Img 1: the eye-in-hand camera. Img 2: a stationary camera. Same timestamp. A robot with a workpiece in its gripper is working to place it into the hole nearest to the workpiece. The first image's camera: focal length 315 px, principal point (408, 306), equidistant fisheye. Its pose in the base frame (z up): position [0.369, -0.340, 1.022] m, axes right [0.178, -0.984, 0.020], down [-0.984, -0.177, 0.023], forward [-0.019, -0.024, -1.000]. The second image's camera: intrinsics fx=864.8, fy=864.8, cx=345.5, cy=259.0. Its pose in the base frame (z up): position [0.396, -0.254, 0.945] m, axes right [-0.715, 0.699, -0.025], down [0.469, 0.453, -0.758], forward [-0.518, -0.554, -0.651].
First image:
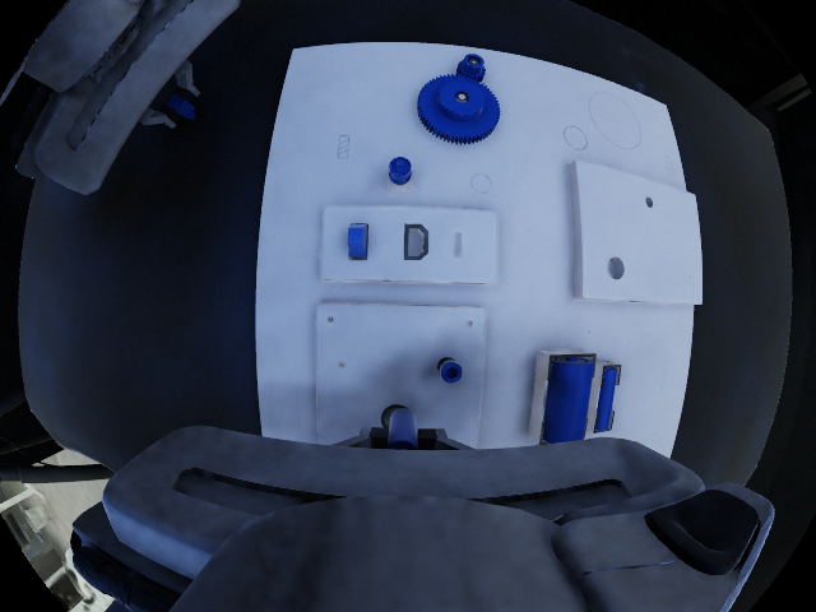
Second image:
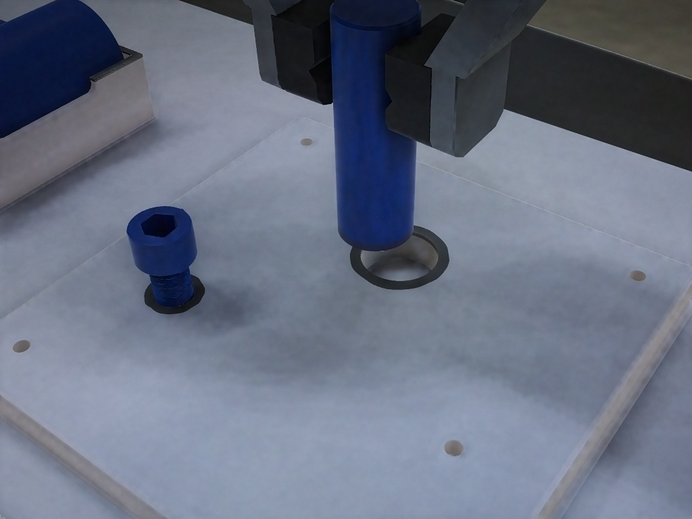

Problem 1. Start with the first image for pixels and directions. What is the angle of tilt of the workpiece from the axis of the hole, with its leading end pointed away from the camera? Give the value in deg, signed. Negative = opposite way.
1

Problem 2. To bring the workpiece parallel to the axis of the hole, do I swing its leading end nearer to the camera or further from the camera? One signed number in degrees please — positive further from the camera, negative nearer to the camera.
-1
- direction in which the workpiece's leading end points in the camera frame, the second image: [0.02, 0.75, 0.66]
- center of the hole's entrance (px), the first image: (397, 419)
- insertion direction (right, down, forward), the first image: [-0.02, -0.02, 1.00]

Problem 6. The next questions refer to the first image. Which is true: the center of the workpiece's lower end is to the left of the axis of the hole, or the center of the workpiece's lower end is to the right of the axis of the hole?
right
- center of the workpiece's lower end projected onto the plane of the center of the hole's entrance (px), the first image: (402, 414)
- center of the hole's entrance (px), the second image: (399, 254)
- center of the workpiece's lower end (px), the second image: (375, 228)
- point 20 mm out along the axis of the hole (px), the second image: (400, 180)
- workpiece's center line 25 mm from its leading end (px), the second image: (375, 128)
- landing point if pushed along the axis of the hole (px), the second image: (375, 257)
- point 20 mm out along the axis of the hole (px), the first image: (396, 431)

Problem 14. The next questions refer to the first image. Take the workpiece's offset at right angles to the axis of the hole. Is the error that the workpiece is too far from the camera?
No

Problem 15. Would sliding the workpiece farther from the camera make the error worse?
No
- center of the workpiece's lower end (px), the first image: (402, 419)
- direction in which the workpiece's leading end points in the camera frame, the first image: [-0.01, -0.01, 1.00]
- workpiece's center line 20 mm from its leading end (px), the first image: (402, 431)

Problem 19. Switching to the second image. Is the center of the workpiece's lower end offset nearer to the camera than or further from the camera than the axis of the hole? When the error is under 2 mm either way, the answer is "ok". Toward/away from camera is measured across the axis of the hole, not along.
ok
